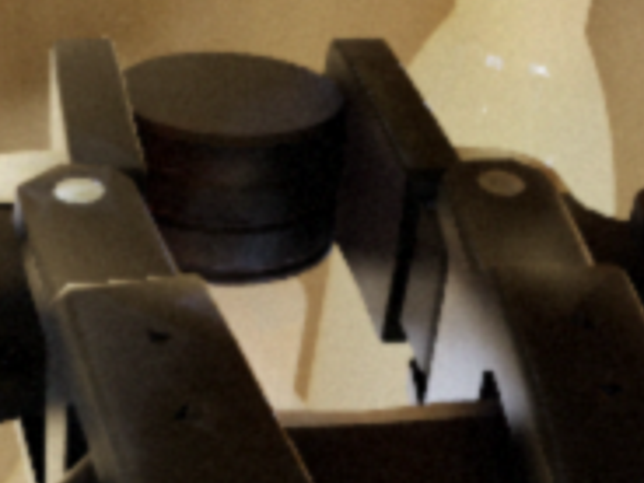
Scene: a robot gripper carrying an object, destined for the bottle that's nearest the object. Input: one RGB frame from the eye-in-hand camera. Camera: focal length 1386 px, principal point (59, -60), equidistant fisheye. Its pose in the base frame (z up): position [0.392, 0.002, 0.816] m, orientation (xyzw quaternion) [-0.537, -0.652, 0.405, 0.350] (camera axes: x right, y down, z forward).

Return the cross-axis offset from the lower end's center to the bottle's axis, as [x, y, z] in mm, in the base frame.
[4.2, -0.3, 0.0]
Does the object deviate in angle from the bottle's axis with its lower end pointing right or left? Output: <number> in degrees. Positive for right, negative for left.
2
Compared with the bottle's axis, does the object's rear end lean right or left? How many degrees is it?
2° left
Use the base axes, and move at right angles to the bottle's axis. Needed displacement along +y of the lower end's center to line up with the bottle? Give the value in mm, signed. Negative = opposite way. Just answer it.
-0.3
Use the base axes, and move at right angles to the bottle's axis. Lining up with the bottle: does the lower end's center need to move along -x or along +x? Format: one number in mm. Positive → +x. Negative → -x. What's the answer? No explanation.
4.2
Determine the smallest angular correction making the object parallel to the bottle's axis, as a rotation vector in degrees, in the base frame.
[-2, 10, 0]
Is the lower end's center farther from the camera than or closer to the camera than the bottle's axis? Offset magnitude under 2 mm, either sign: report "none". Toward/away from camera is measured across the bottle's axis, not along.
Farther
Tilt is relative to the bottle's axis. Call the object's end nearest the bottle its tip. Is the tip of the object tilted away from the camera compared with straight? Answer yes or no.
no
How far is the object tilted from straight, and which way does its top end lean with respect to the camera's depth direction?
10 degrees, top end away from the camera
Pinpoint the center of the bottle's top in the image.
(207, 296)
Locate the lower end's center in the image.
(218, 230)
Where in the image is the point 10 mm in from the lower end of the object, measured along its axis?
(223, 157)
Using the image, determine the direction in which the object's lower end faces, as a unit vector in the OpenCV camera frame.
[-0.02, 0.97, 0.26]
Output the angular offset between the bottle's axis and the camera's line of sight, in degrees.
50
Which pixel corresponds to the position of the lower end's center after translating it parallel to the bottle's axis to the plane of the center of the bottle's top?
(213, 275)
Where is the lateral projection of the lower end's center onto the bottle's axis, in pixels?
(212, 249)
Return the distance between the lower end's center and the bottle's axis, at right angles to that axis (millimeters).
4.2
